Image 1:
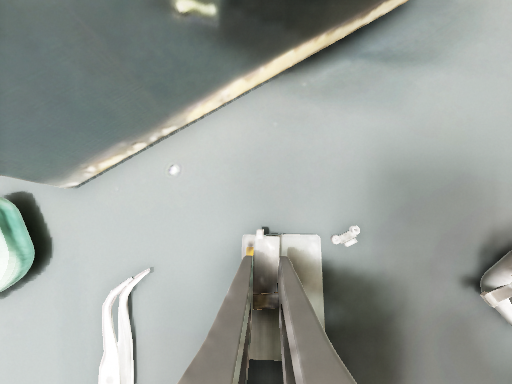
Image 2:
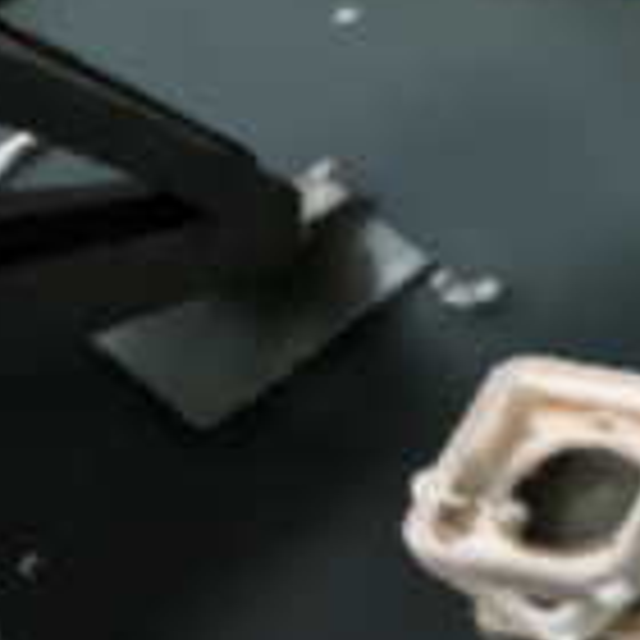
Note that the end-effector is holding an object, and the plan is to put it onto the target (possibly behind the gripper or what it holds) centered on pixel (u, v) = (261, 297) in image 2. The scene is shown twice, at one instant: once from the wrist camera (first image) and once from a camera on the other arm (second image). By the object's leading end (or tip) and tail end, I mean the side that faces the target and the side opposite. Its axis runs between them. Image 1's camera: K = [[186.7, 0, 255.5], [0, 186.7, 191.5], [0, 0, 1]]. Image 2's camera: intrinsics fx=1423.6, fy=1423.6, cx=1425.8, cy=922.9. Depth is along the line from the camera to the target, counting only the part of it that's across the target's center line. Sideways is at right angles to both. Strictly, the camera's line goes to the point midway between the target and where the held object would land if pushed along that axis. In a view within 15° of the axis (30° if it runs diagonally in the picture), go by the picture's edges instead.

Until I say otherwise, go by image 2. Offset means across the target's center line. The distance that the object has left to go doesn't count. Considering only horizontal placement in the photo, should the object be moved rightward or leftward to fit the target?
It should be moved leftward.
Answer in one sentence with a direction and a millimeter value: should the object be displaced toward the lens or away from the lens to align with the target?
It should be displaced 7.7 mm toward the lens.
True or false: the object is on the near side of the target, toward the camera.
False
